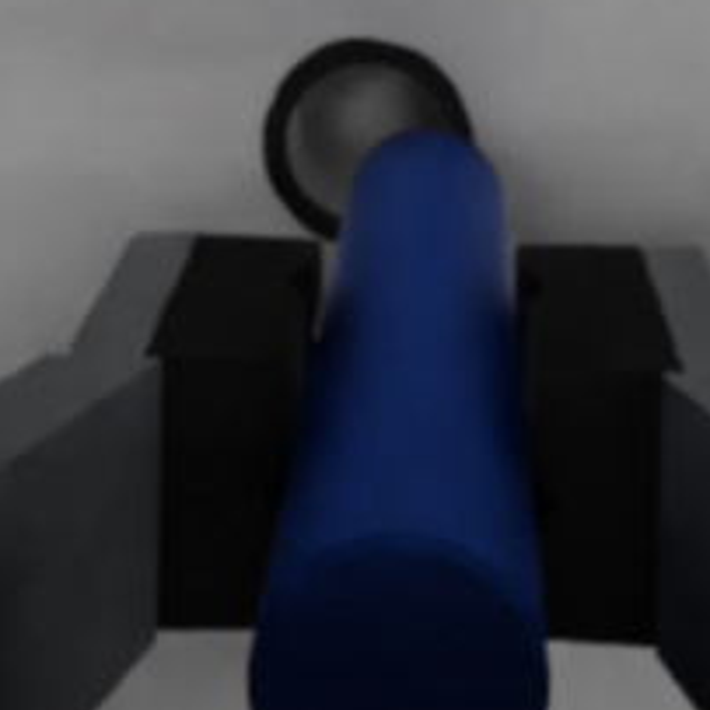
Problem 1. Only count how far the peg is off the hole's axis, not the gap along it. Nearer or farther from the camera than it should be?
farther
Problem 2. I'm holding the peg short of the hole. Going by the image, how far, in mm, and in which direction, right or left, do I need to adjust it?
7 mm, left
